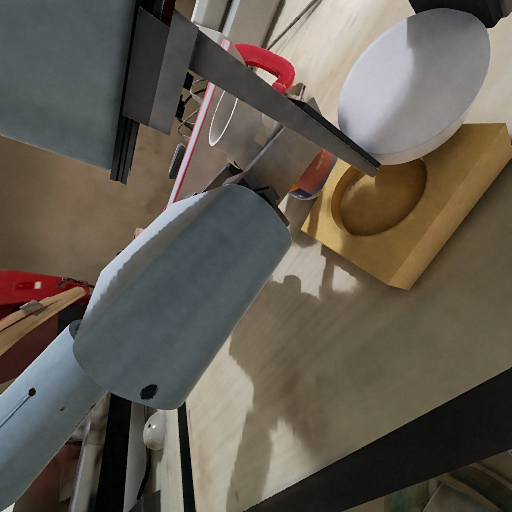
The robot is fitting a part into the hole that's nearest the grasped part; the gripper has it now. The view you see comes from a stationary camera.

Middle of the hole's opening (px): (370, 192)
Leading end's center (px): (402, 108)
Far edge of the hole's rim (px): (350, 166)
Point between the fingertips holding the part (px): (404, 101)
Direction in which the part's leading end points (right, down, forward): [0.61, -0.11, 0.79]
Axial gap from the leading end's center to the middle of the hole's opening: 15.7 mm
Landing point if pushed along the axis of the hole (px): (414, 125)
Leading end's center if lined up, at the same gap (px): (356, 182)
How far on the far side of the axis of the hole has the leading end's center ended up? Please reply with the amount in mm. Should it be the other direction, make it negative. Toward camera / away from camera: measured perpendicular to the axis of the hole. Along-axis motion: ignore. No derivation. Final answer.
15.1
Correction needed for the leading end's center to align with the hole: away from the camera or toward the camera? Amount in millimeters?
15.1 mm toward
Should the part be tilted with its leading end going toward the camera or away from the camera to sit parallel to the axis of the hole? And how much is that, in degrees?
24 degrees toward
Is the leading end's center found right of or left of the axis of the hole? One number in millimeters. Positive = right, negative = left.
35.1
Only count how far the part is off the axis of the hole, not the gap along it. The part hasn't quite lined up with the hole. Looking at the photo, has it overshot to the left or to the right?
It has overshot to the right.
